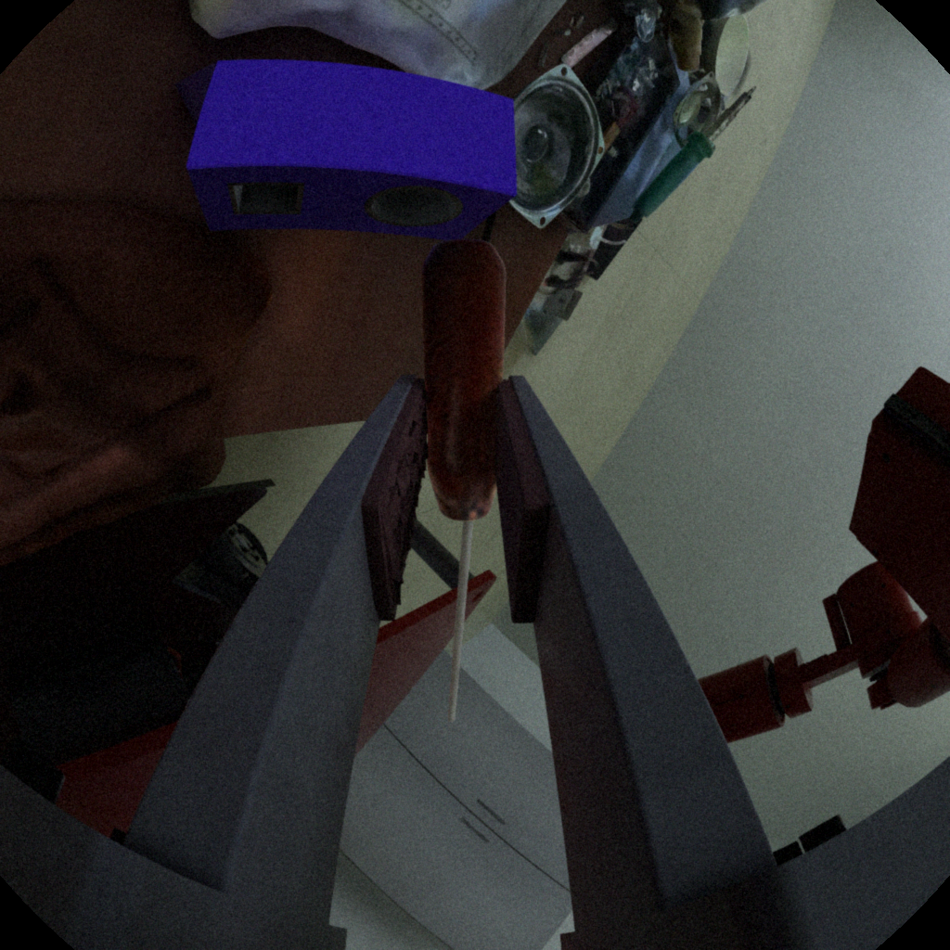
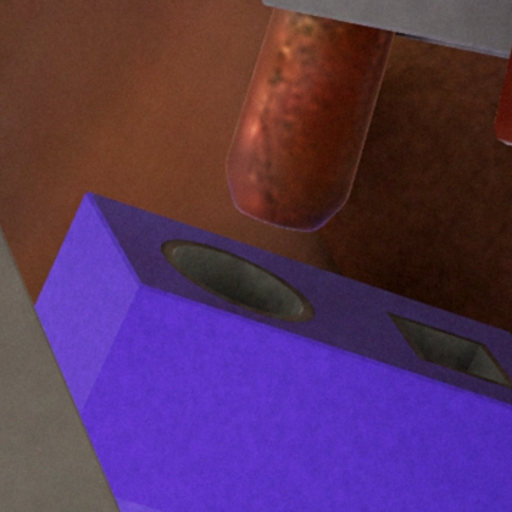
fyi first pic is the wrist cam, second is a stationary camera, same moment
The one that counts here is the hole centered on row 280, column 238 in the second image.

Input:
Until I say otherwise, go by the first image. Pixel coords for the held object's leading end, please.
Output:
(463, 242)
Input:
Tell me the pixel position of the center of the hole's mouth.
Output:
(413, 208)
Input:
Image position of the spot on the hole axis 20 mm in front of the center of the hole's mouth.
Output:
(411, 279)
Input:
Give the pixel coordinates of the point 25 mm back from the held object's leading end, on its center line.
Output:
(462, 353)
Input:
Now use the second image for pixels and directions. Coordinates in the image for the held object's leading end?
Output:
(274, 221)
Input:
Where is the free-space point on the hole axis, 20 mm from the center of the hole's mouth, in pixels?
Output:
(293, 162)
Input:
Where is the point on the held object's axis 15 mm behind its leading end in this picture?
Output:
(304, 121)
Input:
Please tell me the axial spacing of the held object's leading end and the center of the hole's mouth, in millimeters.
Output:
15.6
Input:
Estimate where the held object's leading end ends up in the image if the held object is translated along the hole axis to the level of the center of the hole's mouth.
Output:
(229, 316)
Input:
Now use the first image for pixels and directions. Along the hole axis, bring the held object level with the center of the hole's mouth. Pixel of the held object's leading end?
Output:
(464, 181)
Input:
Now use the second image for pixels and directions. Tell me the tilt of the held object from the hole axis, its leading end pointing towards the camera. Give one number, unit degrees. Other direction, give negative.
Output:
8.5
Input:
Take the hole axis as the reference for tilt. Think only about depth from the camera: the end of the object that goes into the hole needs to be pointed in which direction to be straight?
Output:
Away from the camera
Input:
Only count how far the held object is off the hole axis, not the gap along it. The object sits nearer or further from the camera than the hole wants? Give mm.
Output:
Nearer, 19.0 mm.
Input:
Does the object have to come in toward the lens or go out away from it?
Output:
out
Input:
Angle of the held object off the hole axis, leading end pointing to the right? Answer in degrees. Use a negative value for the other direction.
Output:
7.9
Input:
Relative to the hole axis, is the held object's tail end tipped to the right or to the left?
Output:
left
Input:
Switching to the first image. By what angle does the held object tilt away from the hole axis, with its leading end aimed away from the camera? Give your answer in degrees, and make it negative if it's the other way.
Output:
-11.6
